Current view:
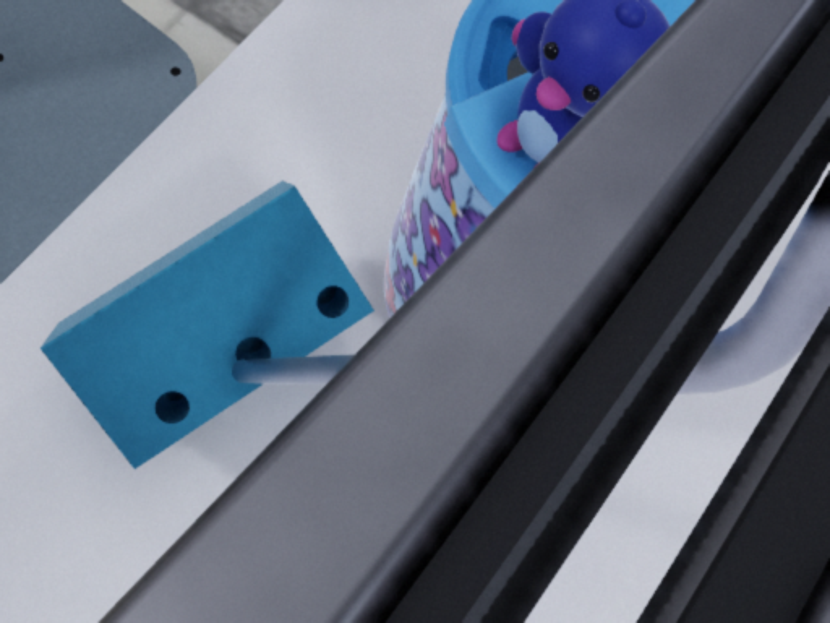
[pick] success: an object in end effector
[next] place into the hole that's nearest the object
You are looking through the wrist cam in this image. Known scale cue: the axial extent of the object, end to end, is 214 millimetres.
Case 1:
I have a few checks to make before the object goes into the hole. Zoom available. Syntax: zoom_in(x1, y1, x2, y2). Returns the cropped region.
zoom_in(170, 280, 340, 450)
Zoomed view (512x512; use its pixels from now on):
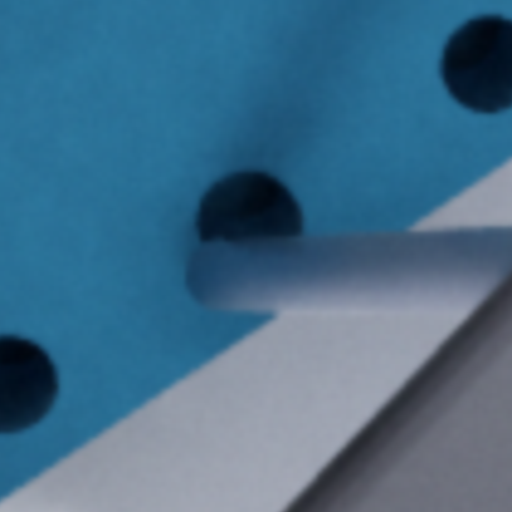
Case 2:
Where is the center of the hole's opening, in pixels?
(250, 222)
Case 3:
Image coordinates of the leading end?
(219, 275)
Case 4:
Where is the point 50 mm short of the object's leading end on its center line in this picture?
(444, 250)
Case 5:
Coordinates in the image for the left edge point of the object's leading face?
(183, 277)
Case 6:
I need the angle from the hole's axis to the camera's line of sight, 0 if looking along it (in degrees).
13.8°
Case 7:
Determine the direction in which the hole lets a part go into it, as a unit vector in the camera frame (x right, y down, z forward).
[-0.24, -0.18, 0.95]
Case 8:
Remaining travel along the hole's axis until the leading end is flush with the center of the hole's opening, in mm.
Unclear from nearly end-on: about 0 to 17 mm. A side view would help.
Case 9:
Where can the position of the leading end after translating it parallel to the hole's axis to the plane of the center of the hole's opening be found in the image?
(215, 260)
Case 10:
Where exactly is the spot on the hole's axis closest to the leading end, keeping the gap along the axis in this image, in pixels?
(254, 237)
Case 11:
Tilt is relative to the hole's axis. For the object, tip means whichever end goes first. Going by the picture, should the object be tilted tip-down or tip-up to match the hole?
tip-up
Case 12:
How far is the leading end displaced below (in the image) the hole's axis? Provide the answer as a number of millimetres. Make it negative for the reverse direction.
3.1
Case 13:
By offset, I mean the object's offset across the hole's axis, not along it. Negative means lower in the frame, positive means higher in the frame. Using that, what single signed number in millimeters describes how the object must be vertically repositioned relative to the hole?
+3.1 mm
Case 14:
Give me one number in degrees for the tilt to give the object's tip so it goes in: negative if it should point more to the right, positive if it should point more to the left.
-14.9°
